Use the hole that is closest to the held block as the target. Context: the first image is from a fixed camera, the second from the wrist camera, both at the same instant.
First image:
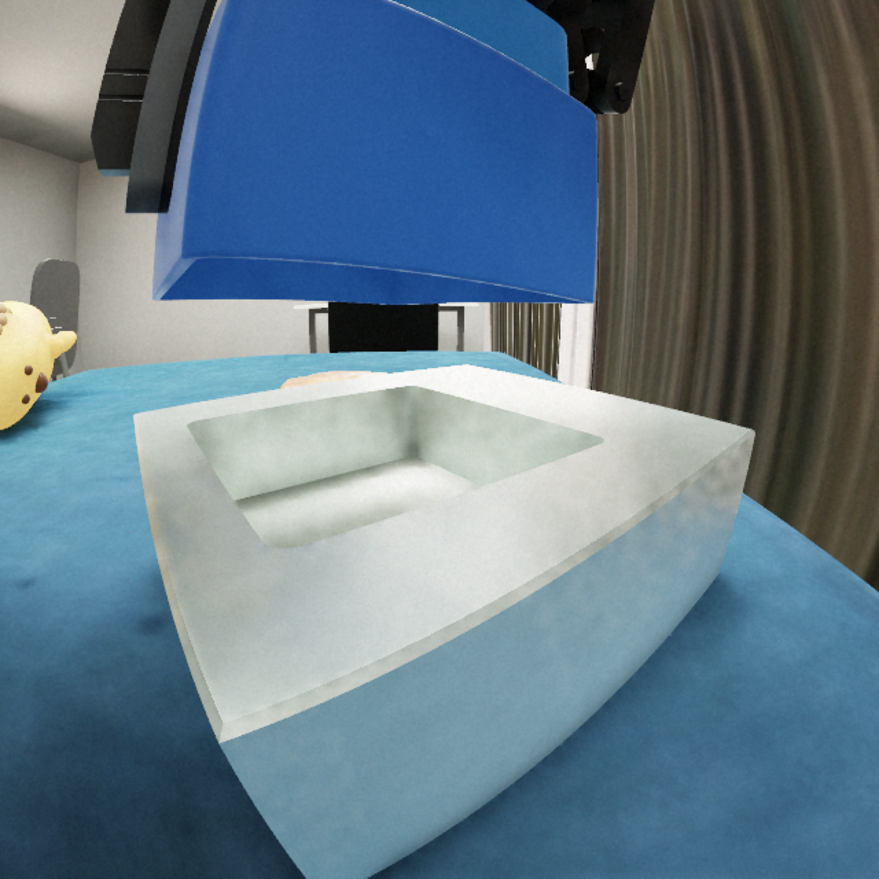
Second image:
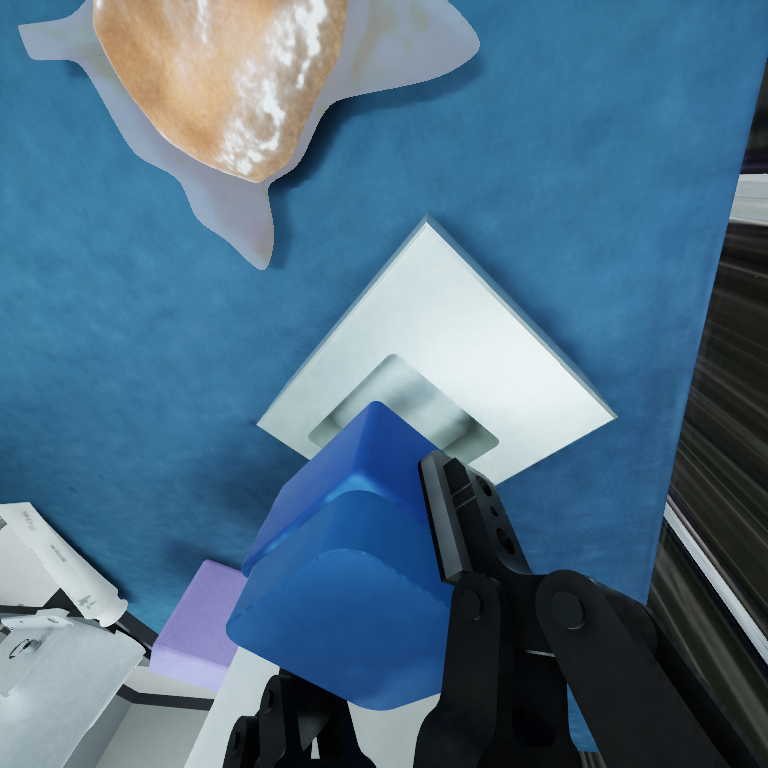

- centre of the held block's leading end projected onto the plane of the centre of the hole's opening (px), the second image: [391, 447]
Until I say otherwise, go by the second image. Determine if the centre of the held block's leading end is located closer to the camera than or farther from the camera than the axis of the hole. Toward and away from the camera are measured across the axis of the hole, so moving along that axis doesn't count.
farther
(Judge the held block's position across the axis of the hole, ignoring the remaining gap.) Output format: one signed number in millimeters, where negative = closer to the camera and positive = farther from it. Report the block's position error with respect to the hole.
5.5
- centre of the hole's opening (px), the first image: [375, 429]
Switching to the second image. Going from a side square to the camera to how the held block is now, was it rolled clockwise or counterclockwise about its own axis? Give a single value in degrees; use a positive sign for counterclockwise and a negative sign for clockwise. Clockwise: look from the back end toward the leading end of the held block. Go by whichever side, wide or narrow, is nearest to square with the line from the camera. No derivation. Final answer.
-35.7
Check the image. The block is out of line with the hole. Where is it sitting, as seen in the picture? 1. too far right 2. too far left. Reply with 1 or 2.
2
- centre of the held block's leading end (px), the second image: [384, 492]
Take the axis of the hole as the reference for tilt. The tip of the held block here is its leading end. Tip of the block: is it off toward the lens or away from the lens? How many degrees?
Away from the lens, 4.8°
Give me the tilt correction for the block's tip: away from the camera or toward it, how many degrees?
Toward the camera, 4.8°
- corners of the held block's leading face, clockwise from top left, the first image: [184, 254], [601, 305], [395, 305], [151, 301]
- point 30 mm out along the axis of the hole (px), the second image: [392, 490]
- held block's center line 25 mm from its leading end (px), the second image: [376, 547]
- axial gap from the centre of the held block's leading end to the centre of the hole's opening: 27.6 mm
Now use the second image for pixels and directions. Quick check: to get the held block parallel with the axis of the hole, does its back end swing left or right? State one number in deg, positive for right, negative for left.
-1.0
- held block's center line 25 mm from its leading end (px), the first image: [352, 162]
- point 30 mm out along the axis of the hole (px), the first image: [372, 278]
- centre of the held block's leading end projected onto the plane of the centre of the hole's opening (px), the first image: [348, 436]
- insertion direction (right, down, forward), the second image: [0.13, -0.53, 0.84]
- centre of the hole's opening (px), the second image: [399, 439]
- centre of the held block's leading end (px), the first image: [343, 290]
